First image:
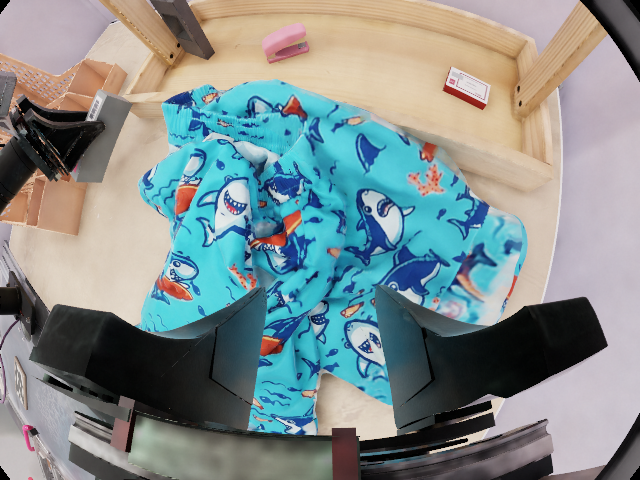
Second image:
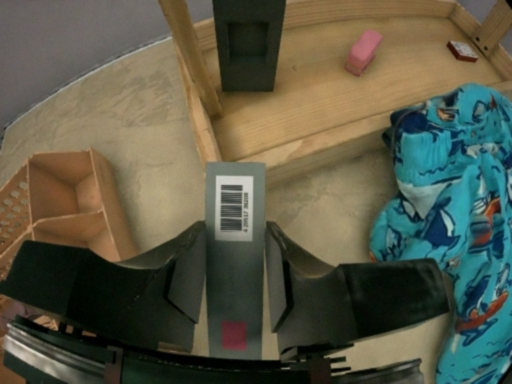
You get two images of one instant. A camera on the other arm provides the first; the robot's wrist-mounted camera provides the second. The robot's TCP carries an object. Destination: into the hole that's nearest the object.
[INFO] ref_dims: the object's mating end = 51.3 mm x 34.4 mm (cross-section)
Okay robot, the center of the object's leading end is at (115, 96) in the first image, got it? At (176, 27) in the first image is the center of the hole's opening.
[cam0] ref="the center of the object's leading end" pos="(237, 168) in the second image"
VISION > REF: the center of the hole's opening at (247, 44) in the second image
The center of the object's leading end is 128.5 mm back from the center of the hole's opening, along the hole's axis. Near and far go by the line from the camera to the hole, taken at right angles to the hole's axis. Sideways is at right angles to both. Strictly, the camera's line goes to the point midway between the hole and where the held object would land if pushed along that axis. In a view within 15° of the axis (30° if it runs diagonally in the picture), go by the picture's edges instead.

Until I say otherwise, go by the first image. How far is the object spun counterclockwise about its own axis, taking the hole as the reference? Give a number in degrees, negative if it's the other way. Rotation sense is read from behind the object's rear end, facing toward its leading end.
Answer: 0
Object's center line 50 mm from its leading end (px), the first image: (100, 128)
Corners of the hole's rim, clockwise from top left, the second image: (225, 21), (269, 21), (265, 64), (228, 64)
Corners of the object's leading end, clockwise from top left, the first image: (97, 88), (123, 97), (133, 104), (107, 95)
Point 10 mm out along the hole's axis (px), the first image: (172, 32)
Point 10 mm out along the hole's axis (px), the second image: (247, 50)
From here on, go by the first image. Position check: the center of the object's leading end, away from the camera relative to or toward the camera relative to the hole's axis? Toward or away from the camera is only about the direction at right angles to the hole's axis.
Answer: Away
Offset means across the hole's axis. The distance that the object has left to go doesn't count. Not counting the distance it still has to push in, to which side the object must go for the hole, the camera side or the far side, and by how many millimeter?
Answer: To the camera side, 5.1 mm.
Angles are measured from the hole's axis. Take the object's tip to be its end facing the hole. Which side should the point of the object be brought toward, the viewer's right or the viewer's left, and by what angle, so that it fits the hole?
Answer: The viewer's right, 11°
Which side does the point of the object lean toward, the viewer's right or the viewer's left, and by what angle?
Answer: The viewer's left, 11°
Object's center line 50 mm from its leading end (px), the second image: (235, 243)
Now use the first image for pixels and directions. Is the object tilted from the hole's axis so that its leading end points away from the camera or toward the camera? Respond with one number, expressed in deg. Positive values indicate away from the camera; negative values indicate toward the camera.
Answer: -9
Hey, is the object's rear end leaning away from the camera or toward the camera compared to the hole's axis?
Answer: Away
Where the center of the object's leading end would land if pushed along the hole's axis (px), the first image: (175, 27)
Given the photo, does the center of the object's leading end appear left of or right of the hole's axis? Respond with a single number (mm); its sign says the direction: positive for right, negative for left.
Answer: -1.5
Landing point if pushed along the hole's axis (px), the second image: (241, 45)
